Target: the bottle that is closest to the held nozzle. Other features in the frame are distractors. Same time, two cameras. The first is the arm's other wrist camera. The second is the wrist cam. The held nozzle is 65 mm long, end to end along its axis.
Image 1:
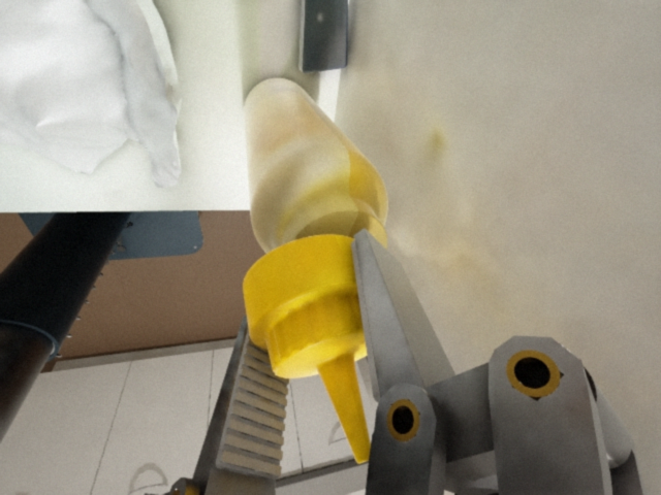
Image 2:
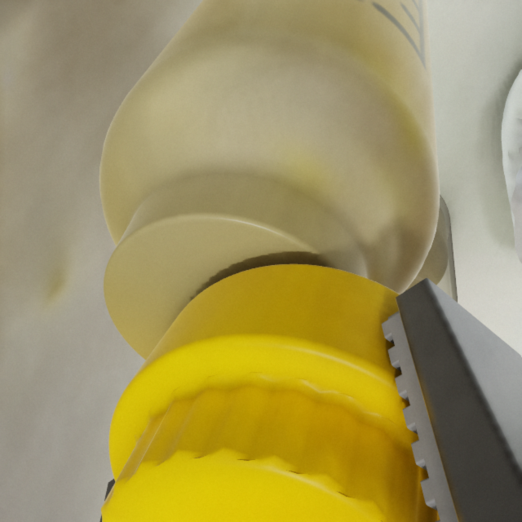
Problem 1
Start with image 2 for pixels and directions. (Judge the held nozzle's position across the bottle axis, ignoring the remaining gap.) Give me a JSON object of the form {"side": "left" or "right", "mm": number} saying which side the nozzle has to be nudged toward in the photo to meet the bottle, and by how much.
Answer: {"side": "left", "mm": 17.2}

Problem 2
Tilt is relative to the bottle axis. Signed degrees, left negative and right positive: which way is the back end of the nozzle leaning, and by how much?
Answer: -6.4°

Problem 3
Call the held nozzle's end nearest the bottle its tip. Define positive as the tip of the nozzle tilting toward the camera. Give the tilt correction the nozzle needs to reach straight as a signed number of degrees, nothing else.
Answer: 13.4

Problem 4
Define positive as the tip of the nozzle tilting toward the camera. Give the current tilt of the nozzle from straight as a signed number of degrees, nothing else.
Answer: -13.4

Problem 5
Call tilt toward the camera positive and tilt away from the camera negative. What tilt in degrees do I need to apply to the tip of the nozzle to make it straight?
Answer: +13.4°
